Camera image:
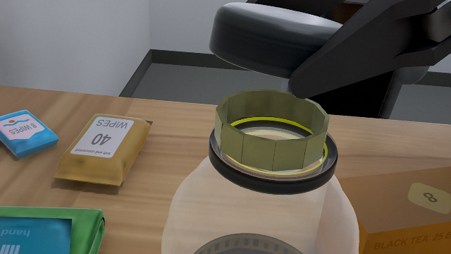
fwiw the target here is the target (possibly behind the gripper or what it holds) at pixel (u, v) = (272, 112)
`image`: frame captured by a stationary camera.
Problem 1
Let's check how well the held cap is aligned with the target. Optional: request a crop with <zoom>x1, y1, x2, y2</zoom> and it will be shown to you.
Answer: <zoom>180, 0, 390, 210</zoom>
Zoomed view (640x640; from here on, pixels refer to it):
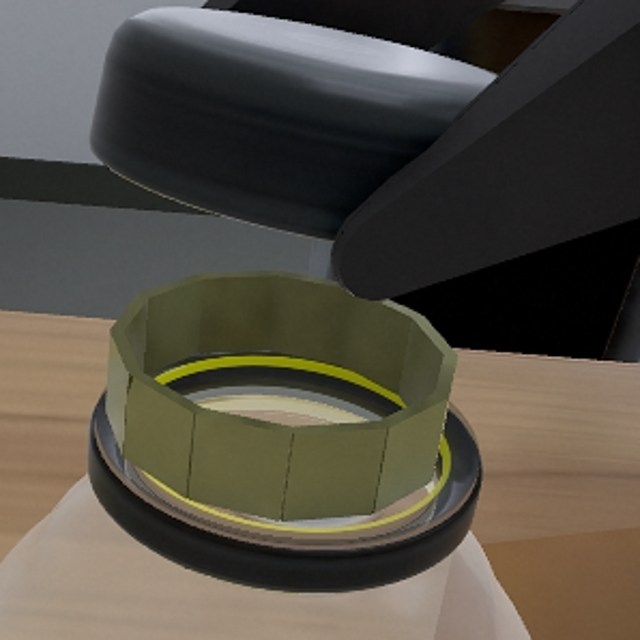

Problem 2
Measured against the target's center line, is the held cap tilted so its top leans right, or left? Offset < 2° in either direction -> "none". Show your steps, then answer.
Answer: Leading end at (299, 185)
10 mm back along its center line: (323, 80)
If it were straight, that would be at (312, 82)
The difference has a component of 11.4 px right
At about 10.94 px/mm, that's 11.4 / 10.94 = 1.0 mm
Its top leans asin(1.0 / 10) = 6° that way, so its leading end points left
Answer: Right

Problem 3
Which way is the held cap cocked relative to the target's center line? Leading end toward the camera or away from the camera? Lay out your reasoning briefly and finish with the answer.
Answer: Leading end at (299, 185)
10 mm back along its center line: (323, 80)
If it were straight, that would be at (312, 82)
The difference has a component of 4.8 px away from the camera
At about 3.09 px/mm, that's 4.8 / 3.09 = 1.6 mm
Its top leans asin(1.6 / 10) = 9° that way, so its leading end points toward the camera
Answer: Toward

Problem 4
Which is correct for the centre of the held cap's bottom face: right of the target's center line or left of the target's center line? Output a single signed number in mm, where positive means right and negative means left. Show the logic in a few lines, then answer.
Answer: Leading end at (299, 185), target at (283, 342)
Gap along the axis ≈ 17.0 mm
Pushed straight on, it lands at (279, 342)
Its miss has a component of 3.9 px left
Scale that way ≈ 9.88 px/mm
Offset = 3.9 / 9.88 = 0.4 mm
Answer: -0.4
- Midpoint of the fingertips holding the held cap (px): (211, 202)
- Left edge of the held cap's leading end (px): (90, 140)
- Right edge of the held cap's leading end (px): (512, 230)
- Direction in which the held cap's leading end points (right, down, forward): [-0.18, 0.91, 0.36]
